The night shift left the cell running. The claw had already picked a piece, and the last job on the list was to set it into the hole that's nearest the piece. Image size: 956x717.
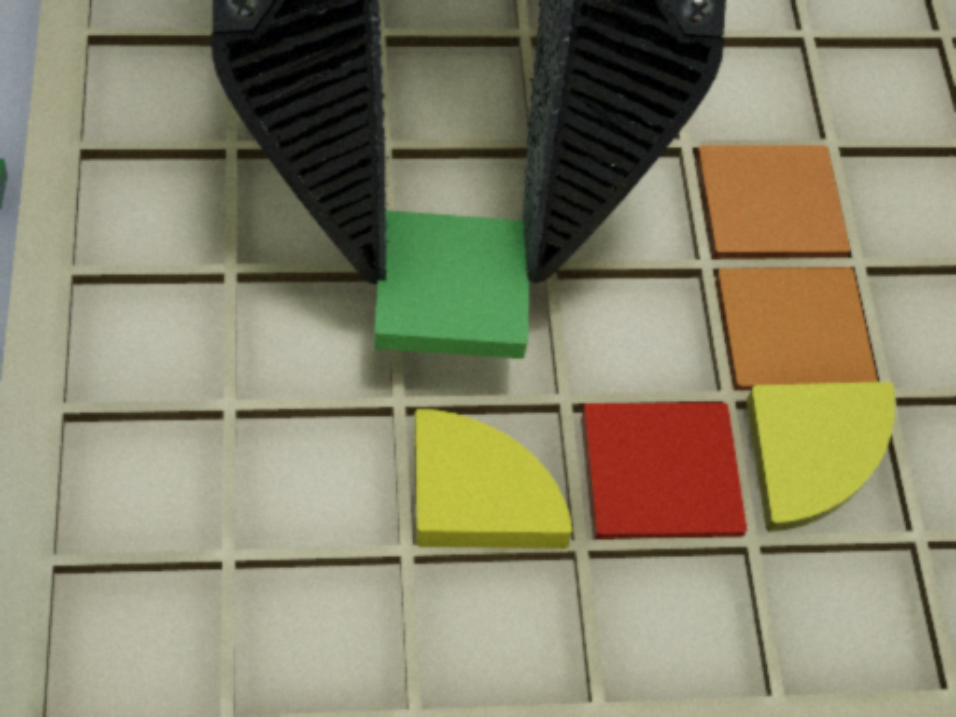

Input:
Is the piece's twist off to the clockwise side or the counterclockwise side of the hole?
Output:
clockwise
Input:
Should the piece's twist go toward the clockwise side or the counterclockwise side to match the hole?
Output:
counterclockwise
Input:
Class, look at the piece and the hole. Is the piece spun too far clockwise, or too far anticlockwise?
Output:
clockwise
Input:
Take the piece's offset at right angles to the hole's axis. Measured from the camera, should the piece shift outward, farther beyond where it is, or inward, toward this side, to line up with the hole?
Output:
Outward
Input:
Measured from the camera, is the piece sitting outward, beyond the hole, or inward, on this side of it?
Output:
Inward
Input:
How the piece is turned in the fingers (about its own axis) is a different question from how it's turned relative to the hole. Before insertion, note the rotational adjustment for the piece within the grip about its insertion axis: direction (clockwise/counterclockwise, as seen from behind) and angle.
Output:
Counterclockwise, 5°
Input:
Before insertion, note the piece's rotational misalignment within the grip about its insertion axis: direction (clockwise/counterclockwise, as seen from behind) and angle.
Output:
Clockwise, 5°
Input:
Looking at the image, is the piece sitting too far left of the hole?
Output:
Yes
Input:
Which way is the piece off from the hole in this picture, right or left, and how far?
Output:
Left, 5.5 mm
